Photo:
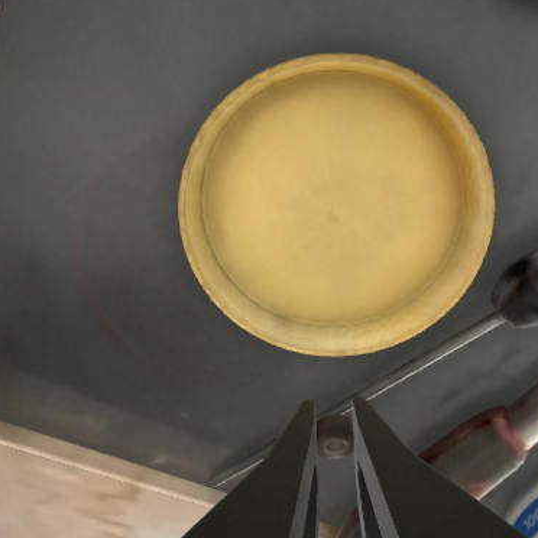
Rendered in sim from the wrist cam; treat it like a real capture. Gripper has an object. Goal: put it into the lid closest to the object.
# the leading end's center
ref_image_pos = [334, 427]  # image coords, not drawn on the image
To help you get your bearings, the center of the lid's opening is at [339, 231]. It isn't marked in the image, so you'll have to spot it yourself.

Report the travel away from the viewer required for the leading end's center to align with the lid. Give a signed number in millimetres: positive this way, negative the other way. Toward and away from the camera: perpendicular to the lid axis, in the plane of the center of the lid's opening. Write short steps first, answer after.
Leading end at [334, 427], lid at [339, 231]
Gap along the axis ≈ 37.8 mm
Pushed straight in, it lands at [330, 344]
Its miss has a component of 111.5 px away from the viewer
Scale that way ≈ 2.78 px/mm
Offset = 111.5 / 2.78 = 40.1 mm
So: -40.1
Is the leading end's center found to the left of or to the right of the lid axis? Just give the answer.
left
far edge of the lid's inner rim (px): [347, 353]
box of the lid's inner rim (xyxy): [185, 60, 489, 353]
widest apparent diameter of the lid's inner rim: 305 px
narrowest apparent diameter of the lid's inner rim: 290 px
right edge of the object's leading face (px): [356, 425]
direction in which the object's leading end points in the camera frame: [-0.06, -0.60, 0.80]
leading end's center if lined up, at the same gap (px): [346, 292]
